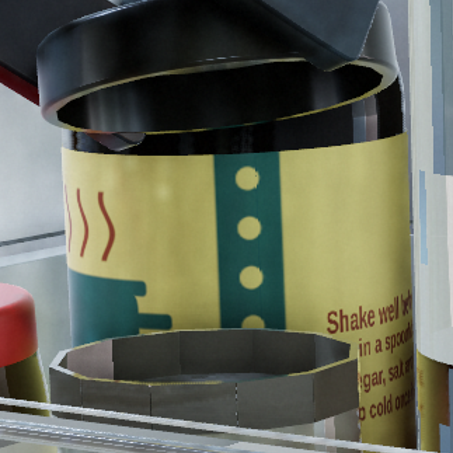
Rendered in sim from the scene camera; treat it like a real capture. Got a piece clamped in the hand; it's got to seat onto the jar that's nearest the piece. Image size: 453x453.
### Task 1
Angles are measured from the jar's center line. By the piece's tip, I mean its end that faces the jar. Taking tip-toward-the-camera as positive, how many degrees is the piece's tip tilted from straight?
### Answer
16 degrees
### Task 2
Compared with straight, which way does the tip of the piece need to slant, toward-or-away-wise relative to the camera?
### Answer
Away from the camera
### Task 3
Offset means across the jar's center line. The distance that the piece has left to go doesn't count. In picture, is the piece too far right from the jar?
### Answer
Yes
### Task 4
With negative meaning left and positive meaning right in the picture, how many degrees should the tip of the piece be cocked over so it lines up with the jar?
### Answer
-4°
